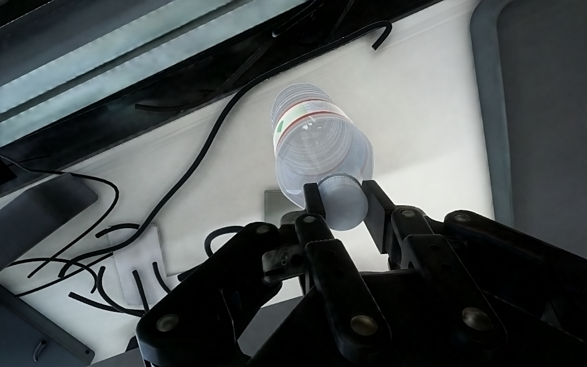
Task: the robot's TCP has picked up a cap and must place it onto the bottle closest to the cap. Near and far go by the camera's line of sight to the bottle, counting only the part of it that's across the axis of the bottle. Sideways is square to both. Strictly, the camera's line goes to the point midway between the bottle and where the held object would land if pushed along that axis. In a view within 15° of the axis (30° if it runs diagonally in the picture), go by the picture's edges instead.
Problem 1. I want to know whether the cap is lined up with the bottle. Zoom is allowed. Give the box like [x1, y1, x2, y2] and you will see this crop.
[270, 140, 370, 240]
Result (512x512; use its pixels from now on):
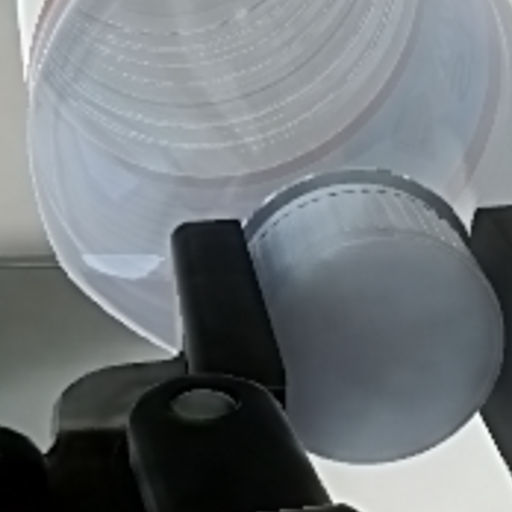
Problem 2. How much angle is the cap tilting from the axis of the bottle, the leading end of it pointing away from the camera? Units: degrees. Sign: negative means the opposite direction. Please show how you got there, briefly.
Leading end at x=347, y=287
10 mm back along its center line: x=364, y=326
If it were straight, that would be at x=368, y=334
The difference has a component of 8.5 px closer to the camera
At about 8.38 px/mm, that's 8.5 / 8.38 = 1.0 mm
Its back end leans asin(1.0 / 10) = 6° that way, so its leading end points farther from the camera
Answer: +6
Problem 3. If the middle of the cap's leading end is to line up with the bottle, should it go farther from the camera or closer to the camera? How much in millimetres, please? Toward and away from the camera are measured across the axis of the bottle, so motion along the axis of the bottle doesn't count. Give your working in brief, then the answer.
Leading end at x=347, y=287, bottle at x=337, y=261
Gap along the axis ≈ 8.5 mm
Pushed straight on, it lands at x=331, y=250
Its miss has a component of 12.9 px closer to the camera
Scale that way ≈ 7.79 px/mm
Offset = 12.9 / 7.79 = 1.7 mm
Answer: 1.7 mm farther
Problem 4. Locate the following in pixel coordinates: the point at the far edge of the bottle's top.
x=374, y=343
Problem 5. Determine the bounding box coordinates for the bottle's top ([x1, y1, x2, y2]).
[233, 164, 442, 352]
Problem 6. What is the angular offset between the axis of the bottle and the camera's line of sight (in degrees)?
30
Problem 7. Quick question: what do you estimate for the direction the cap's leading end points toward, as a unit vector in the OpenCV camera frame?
[-0.04, -0.36, 0.93]
